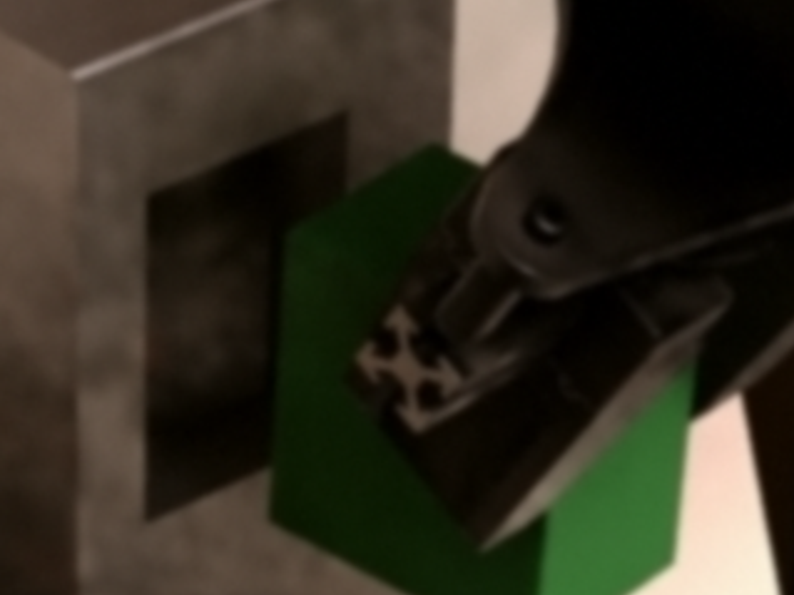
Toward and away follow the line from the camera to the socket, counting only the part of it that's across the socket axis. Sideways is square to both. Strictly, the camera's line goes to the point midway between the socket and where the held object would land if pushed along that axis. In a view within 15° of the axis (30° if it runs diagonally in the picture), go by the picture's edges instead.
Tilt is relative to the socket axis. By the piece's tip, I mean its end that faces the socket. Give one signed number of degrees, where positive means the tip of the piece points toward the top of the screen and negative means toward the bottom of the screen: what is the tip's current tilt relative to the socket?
-3.5

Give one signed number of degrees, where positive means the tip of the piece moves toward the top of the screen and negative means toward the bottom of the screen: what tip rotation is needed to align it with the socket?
3.5

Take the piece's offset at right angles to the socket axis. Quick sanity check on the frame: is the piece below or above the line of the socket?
Above

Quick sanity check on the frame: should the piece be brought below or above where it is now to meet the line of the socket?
Below

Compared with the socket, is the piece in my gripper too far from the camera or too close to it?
It's too far from the camera.

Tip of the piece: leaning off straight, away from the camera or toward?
Toward
